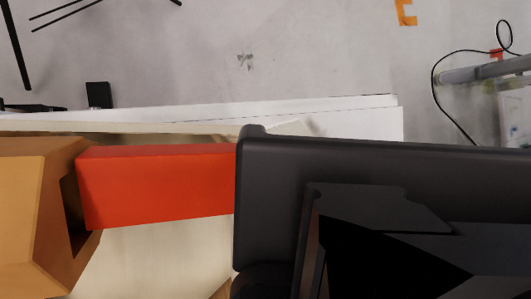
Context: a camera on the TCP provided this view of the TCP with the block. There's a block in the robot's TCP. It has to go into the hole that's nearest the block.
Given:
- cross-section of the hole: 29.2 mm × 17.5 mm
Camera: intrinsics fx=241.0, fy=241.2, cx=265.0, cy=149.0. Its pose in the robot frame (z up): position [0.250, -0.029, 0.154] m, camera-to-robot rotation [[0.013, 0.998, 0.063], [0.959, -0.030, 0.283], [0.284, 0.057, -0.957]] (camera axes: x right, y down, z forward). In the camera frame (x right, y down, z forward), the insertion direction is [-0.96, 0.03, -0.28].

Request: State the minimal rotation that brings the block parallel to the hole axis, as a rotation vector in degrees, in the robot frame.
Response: [2, 0, 0]
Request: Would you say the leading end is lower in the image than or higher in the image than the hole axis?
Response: Higher
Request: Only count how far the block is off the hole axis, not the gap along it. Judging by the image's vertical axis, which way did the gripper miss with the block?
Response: Up
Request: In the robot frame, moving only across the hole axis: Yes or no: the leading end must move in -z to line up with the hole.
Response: No
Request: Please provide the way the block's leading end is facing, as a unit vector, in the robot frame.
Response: [0.00, -1.00, 0.03]
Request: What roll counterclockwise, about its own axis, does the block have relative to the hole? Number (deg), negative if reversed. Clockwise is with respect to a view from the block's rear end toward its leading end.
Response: 2
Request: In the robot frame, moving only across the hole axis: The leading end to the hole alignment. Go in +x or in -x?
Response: +x
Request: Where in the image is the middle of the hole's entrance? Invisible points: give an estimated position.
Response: (78, 208)
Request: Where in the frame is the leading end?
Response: (88, 187)
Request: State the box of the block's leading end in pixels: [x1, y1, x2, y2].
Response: [73, 145, 99, 231]
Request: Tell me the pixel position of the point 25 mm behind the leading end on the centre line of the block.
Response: (161, 182)
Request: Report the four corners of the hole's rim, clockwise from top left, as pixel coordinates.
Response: (58, 179), (82, 162), (93, 231), (73, 260)
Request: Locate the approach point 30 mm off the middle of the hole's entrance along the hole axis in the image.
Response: (168, 201)
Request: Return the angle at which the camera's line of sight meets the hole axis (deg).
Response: 69
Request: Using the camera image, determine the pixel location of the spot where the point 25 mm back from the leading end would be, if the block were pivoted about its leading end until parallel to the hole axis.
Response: (160, 182)
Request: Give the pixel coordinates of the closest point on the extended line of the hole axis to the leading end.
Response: (85, 208)
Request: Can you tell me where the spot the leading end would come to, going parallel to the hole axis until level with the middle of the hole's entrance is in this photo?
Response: (80, 187)
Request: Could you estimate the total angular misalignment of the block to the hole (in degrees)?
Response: 2
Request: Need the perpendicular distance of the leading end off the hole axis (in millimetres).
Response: 8
